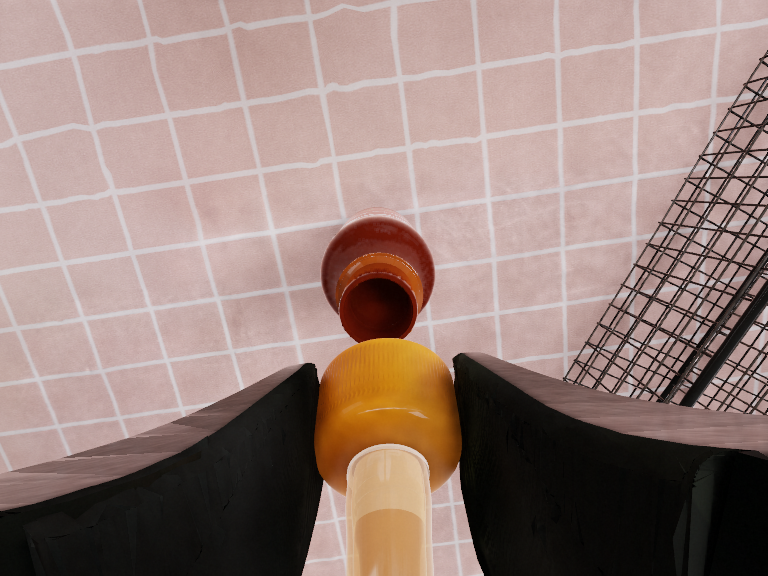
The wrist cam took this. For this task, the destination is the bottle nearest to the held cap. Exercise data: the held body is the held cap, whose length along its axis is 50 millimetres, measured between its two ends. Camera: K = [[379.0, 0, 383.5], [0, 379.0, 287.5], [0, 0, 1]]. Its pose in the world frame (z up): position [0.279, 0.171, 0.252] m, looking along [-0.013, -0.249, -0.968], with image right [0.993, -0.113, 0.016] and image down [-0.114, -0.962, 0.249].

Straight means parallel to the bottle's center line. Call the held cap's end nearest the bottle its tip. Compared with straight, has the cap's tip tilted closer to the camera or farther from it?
Closer to the camera.
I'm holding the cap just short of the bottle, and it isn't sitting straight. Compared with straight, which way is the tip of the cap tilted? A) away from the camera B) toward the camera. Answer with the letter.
B
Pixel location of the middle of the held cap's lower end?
(386, 391)
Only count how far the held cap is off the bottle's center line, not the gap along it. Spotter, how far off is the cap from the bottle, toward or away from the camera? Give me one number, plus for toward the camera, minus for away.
-11 mm
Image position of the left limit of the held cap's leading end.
(320, 393)
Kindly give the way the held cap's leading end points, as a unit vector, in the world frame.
[0.01, 0.23, -0.97]
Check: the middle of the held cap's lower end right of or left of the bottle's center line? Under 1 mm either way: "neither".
Right
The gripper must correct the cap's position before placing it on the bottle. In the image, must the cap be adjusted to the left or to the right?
To the left
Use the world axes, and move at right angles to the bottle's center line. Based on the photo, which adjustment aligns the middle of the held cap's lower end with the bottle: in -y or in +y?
+y
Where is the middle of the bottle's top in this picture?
(378, 311)
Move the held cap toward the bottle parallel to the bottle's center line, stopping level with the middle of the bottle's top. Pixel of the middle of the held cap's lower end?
(384, 343)
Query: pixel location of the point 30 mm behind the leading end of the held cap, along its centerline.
(392, 514)
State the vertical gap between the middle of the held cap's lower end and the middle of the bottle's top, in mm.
30 mm
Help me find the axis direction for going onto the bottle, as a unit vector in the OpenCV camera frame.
[-0.02, -0.25, 0.97]
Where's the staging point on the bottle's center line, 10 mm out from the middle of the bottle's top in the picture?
(378, 322)
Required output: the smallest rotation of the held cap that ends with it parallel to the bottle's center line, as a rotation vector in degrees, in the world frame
[-13, 1, 0]
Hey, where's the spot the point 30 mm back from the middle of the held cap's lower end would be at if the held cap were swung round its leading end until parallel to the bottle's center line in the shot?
(390, 484)
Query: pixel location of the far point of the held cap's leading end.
(387, 438)
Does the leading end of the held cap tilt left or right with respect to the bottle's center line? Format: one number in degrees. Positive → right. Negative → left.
0
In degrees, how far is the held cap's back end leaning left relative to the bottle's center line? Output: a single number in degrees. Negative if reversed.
0
